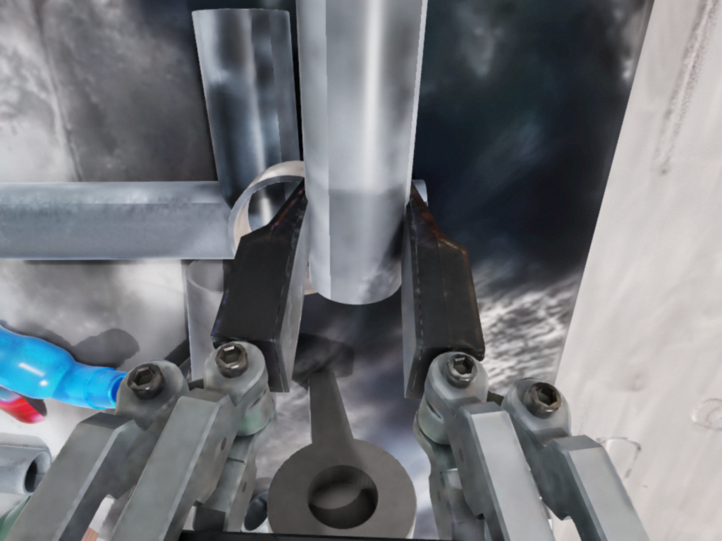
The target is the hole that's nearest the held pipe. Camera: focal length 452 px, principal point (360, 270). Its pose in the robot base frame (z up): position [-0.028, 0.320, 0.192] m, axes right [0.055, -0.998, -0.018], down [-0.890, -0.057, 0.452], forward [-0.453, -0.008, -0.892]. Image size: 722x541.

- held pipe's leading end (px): (355, 276)
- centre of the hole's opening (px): (342, 494)
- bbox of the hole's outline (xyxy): [306, 465, 377, 529]
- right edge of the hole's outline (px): (378, 496)
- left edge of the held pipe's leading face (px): (309, 274)
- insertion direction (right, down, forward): [-0.06, 0.89, 0.45]
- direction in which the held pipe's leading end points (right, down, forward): [-0.02, 0.83, 0.56]
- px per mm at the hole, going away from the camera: 2.3
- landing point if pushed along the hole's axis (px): (343, 499)

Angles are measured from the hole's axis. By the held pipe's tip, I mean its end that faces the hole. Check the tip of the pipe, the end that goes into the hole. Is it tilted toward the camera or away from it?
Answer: Away from it

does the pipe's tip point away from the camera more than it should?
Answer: yes

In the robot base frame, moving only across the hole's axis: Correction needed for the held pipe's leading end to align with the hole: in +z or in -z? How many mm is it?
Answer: 1.8 mm -z

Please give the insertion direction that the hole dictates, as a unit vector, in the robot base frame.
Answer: [-1.00, 0.00, 0.00]

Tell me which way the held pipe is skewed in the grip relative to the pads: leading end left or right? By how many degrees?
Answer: 1° right

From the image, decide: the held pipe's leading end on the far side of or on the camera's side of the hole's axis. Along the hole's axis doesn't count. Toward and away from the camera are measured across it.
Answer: camera's side

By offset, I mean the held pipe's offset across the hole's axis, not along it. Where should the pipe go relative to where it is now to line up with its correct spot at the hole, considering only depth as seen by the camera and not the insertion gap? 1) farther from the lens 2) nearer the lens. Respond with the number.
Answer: 1

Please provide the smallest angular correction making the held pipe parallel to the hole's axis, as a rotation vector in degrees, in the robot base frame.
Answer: [0, 7, -2]
